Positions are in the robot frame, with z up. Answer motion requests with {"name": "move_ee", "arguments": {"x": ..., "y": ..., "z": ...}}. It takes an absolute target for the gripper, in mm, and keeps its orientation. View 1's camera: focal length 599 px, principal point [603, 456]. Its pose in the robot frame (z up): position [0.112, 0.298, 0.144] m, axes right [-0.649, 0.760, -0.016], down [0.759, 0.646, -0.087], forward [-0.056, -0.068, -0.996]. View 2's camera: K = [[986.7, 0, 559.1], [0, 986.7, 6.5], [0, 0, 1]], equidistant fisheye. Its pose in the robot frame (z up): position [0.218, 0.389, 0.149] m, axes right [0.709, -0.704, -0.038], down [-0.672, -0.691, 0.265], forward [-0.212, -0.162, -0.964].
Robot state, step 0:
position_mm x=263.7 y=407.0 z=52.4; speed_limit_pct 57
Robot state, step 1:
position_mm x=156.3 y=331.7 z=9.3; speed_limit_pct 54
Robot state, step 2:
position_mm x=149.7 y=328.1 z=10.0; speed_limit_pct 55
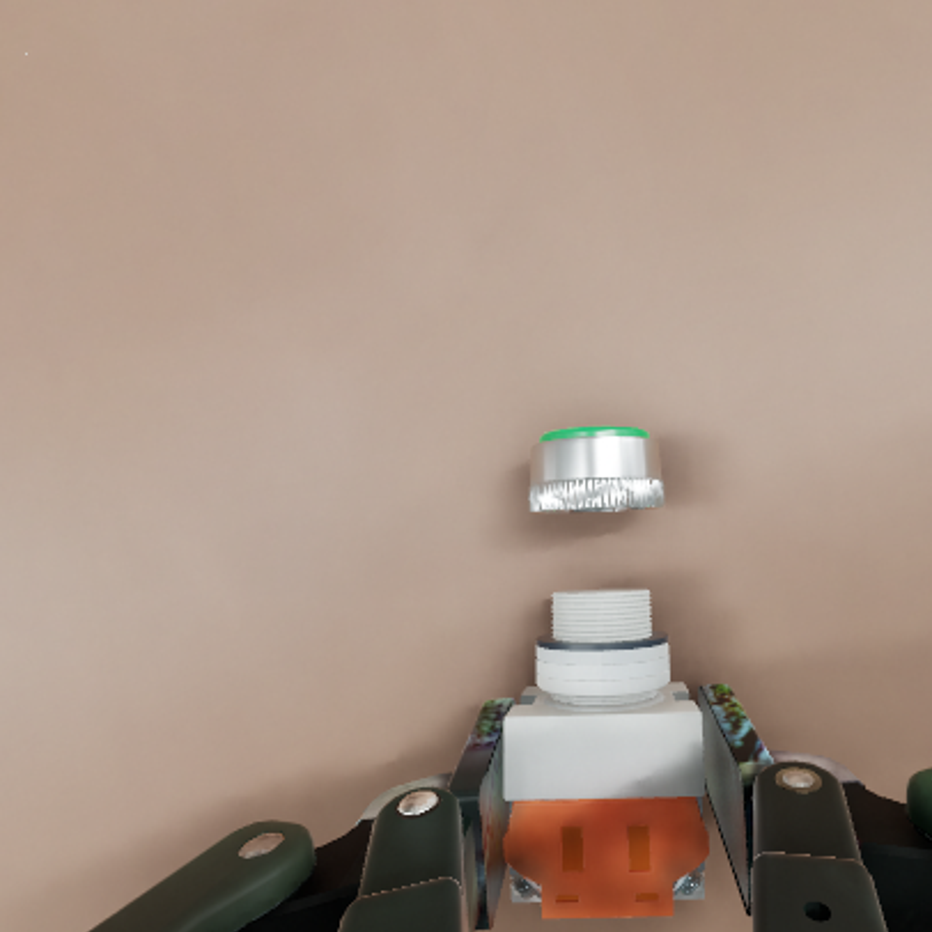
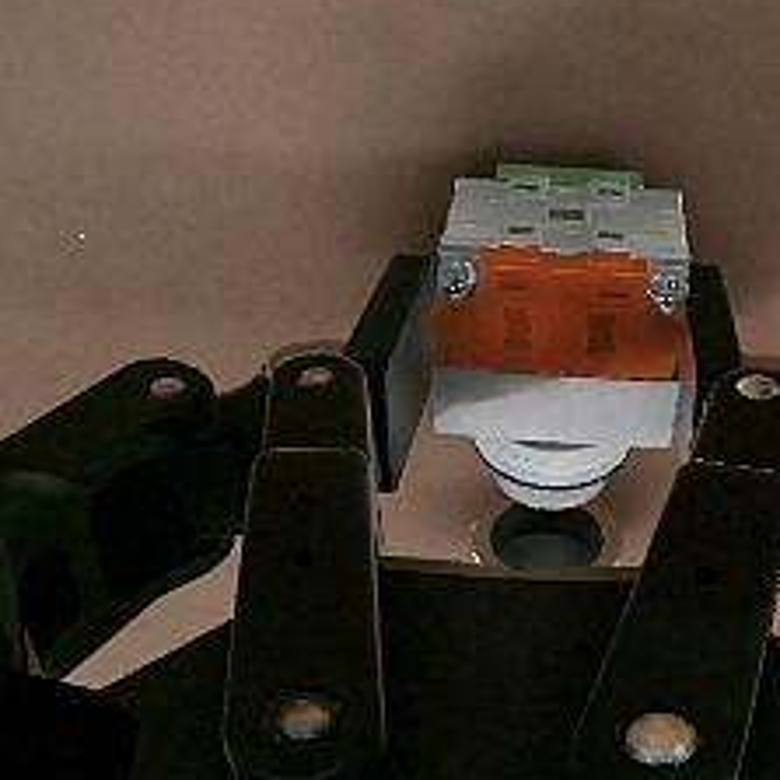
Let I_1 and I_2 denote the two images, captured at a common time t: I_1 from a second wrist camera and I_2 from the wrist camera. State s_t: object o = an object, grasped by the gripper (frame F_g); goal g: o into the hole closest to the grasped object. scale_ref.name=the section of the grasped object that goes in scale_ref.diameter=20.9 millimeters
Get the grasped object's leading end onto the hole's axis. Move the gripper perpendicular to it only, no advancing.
{"name": "move_ee", "arguments": {"x": 149.7, "y": 328.1, "z": 11.8}}
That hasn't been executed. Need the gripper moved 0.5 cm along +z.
{"name": "move_ee", "arguments": {"x": 149.7, "y": 328.1, "z": 15.0}}
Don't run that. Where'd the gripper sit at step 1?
x=156.3 y=331.7 z=9.3
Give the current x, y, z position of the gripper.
x=149.7 y=328.1 z=10.0
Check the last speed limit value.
55%
